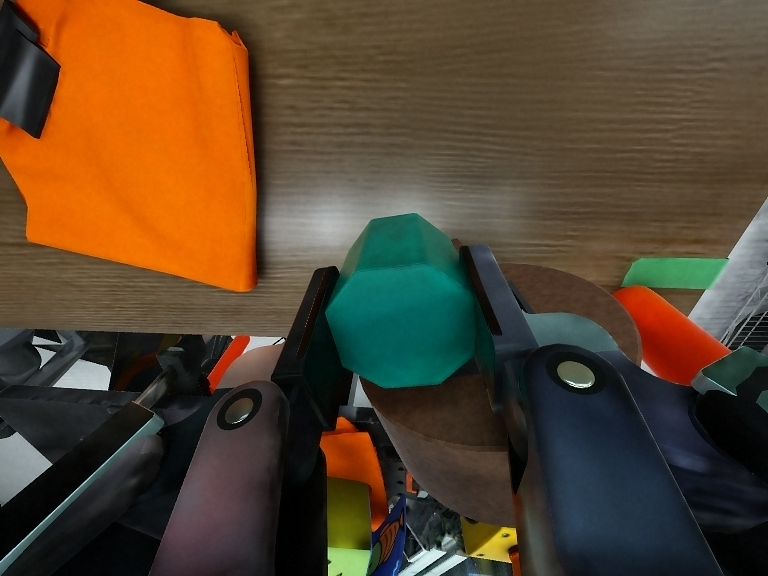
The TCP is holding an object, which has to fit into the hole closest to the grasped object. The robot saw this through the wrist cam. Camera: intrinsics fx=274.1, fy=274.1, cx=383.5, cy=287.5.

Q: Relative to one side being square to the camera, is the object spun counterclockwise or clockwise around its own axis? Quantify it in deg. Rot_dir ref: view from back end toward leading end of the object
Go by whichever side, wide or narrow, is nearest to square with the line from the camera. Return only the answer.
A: 3 degrees clockwise
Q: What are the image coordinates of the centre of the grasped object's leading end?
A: (408, 338)
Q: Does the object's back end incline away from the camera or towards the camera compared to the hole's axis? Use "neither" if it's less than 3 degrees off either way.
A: neither
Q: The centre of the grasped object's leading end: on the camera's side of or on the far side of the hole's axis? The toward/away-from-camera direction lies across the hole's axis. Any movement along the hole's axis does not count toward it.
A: Camera's side
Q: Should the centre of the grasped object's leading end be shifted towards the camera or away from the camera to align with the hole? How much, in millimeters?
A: 14.4 mm away
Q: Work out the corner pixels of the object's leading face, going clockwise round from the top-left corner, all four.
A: (384, 308), (429, 303), (445, 384), (378, 389)
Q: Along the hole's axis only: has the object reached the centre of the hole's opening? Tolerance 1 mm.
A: No
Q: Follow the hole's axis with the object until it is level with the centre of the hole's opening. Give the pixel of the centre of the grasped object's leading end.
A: (418, 364)
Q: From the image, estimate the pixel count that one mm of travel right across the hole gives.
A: 2.6
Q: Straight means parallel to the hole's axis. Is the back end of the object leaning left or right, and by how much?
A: Right, 10°
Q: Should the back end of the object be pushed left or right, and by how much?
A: Left, 10°
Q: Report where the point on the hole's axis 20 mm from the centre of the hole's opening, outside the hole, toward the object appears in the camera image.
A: (462, 281)
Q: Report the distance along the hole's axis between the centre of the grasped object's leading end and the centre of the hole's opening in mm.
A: 12.8 mm
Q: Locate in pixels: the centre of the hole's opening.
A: (472, 324)
